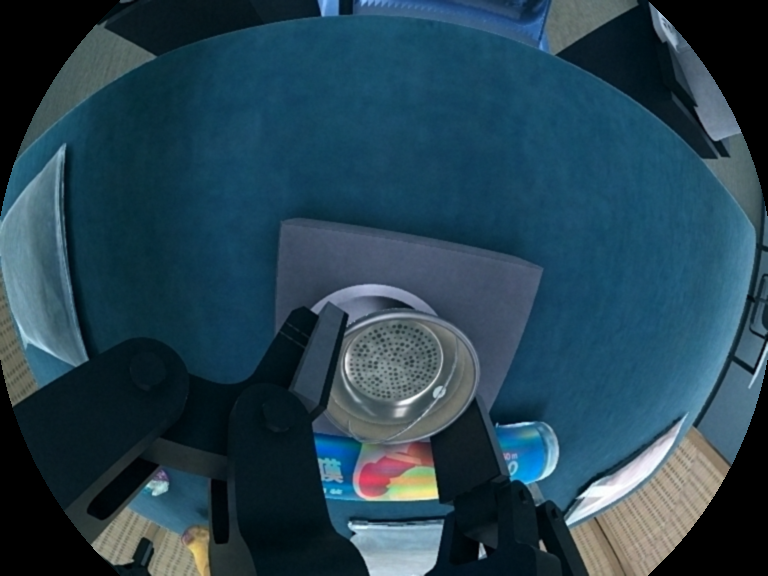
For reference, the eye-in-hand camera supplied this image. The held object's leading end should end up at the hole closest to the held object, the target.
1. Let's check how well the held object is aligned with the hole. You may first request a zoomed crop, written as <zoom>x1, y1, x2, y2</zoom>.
<zoom>170, 120, 510, 460</zoom>
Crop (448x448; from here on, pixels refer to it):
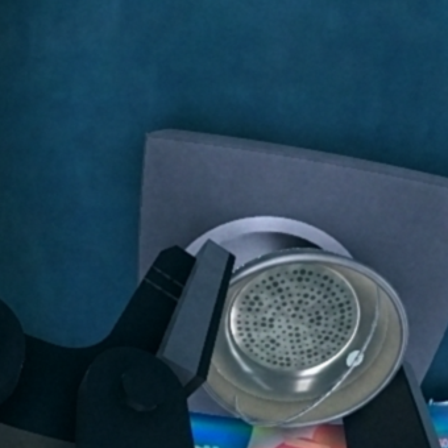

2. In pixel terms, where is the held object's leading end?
[295, 321]

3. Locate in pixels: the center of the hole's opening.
[265, 316]

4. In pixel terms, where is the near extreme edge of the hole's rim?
[258, 231]

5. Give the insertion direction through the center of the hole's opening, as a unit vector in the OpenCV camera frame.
[-0.05, -0.30, 0.95]

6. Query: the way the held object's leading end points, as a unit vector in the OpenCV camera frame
[-0.07, -0.30, 0.95]

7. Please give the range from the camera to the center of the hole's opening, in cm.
11.5 cm

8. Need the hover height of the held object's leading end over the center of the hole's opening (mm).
18.4 mm

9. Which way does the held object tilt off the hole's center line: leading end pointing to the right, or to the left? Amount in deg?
left, 1°

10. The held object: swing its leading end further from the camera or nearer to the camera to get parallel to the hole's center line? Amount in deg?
0°

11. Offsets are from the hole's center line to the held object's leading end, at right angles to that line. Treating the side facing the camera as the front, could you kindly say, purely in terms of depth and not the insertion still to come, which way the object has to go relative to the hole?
Toward the back

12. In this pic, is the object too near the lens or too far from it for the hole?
Too near
